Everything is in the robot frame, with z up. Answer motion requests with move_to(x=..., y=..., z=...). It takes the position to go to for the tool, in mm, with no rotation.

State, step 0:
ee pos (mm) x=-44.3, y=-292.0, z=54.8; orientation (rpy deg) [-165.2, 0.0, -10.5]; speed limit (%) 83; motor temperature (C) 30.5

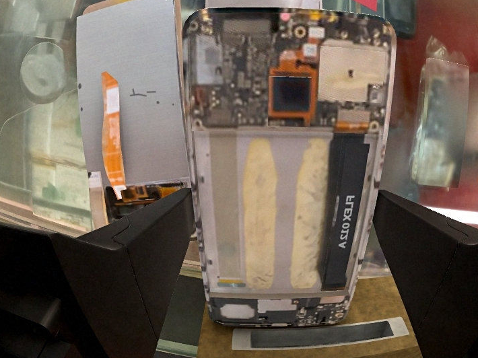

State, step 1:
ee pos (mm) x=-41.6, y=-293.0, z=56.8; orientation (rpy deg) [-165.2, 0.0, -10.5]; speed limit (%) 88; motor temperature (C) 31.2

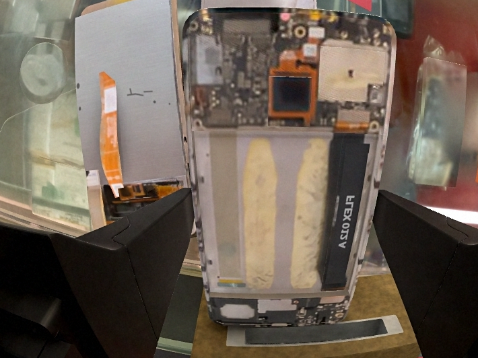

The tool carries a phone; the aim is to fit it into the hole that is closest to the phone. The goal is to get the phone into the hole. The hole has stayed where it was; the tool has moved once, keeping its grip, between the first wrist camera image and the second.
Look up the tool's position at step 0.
x=-44.3, y=-292.0, z=54.8
